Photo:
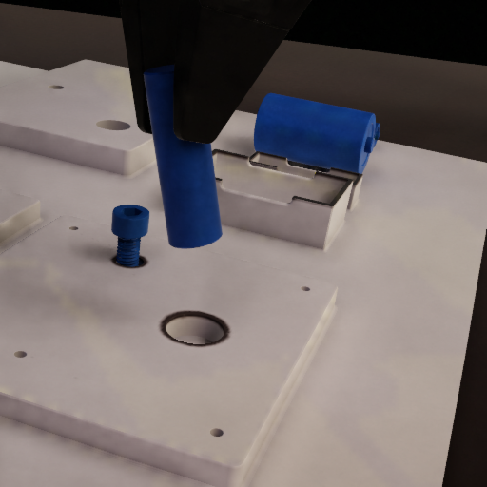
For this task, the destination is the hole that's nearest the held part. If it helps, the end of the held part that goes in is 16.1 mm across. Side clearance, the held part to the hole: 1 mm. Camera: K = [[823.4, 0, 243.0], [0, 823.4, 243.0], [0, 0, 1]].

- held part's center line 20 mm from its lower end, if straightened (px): x=202, y=174
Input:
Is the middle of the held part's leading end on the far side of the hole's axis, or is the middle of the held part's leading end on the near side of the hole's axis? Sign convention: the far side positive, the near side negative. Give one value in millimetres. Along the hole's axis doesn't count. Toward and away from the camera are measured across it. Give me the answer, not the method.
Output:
-5
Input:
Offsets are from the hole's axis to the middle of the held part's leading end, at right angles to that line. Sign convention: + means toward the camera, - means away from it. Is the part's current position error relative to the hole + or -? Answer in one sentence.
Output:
The error is +.
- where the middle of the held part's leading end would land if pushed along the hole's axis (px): x=185, y=336
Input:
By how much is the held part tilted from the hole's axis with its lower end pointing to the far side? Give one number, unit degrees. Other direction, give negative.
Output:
-5.0
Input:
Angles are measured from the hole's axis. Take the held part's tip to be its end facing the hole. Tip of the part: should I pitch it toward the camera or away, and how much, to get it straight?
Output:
Away, 5.0°
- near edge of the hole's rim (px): x=193, y=343
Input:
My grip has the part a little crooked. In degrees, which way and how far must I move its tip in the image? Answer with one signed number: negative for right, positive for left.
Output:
13.3°
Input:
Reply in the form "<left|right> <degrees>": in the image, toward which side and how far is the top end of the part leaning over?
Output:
left 13.3
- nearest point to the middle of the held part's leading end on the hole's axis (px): x=205, y=233
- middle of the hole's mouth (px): x=195, y=328
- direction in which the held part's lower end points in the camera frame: [0.11, 0.94, 0.33]
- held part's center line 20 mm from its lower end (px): x=186, y=173
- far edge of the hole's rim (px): x=196, y=313
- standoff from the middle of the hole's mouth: 32 mm
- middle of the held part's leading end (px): x=196, y=240
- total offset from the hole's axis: 6 mm
